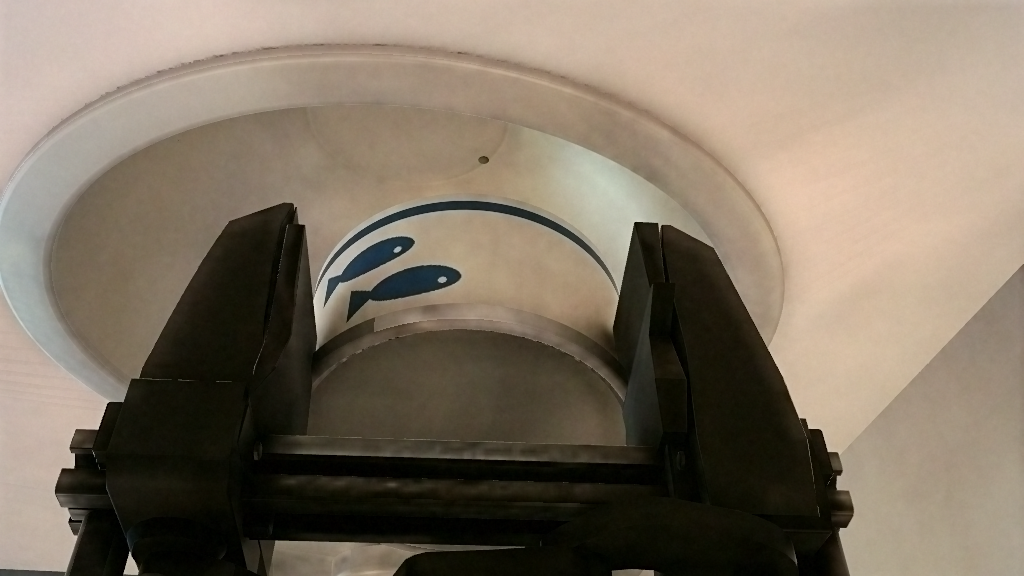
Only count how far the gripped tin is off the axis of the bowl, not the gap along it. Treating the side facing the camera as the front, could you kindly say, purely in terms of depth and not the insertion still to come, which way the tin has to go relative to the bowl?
Toward the back
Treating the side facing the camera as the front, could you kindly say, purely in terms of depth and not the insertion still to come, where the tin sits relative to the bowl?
In front of it
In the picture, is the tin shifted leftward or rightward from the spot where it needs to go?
It's shifted rightward.
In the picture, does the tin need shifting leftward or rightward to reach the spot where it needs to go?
It needs shifting leftward.
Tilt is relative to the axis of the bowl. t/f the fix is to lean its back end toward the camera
false
